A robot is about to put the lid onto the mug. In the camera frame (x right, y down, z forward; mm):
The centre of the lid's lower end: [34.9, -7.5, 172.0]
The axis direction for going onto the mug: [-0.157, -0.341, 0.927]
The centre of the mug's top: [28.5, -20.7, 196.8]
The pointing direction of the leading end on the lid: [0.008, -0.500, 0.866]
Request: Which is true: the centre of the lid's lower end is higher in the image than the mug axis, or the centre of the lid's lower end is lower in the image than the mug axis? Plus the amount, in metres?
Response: 0.0038 m lower

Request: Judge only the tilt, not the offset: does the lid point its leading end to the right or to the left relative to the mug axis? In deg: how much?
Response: 9° right

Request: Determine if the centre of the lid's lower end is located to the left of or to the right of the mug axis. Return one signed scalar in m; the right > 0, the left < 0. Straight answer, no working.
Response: 0.0019

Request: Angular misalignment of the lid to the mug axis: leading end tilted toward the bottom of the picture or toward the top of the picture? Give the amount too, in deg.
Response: 10° up
